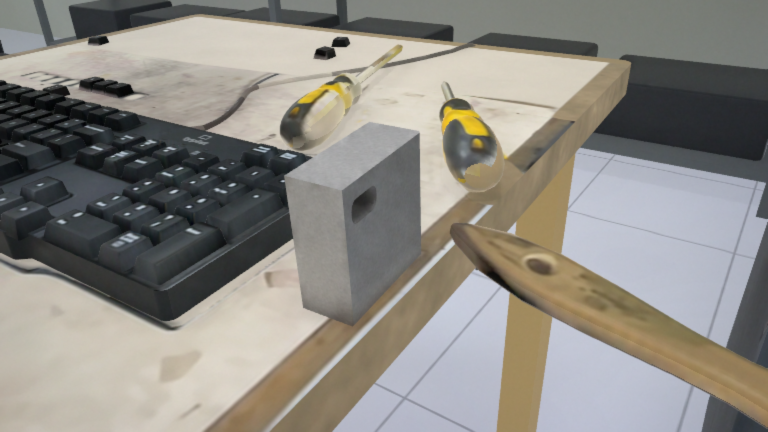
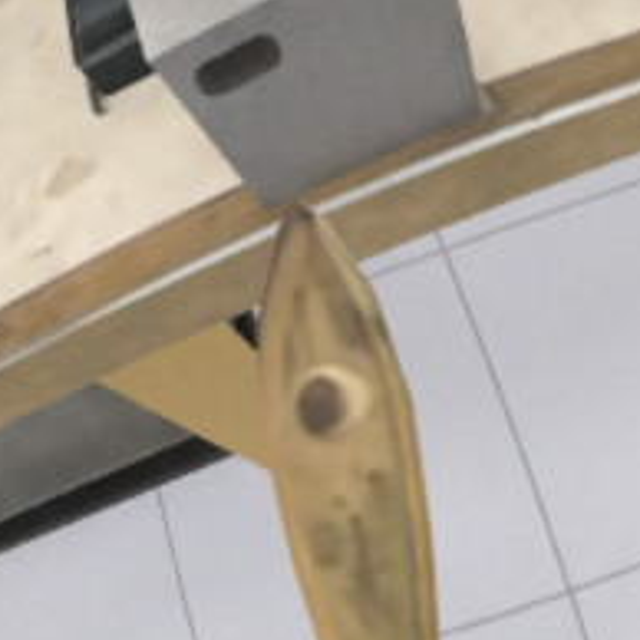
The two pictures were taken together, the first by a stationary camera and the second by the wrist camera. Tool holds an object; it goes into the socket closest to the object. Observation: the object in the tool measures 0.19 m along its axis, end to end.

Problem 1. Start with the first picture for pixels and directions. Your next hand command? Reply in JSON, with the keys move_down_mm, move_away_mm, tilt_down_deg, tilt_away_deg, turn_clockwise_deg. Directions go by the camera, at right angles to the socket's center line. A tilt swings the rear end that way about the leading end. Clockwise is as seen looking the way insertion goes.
{"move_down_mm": -0.2, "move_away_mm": -0.5, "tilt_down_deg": -11, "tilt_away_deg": 6, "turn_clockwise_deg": 0}
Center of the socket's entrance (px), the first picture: [364, 204]
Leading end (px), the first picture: [452, 228]
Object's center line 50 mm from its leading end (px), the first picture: [591, 299]
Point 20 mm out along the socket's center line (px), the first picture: [413, 217]
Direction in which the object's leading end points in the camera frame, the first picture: [-0.74, -0.40, 0.54]
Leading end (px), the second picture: [298, 206]
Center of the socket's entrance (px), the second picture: [238, 66]
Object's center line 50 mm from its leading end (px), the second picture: [356, 521]
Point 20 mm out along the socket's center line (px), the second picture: [269, 140]
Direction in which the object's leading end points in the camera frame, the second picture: [-0.18, -0.97, 0.18]
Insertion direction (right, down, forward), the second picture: [-0.34, -0.89, 0.31]
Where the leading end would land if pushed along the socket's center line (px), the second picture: [240, 67]
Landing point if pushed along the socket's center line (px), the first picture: [364, 205]

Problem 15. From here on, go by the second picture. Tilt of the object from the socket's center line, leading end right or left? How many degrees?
Right, 10°

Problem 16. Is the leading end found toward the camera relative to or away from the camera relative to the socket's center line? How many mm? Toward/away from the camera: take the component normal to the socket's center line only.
Away, 0.4 mm
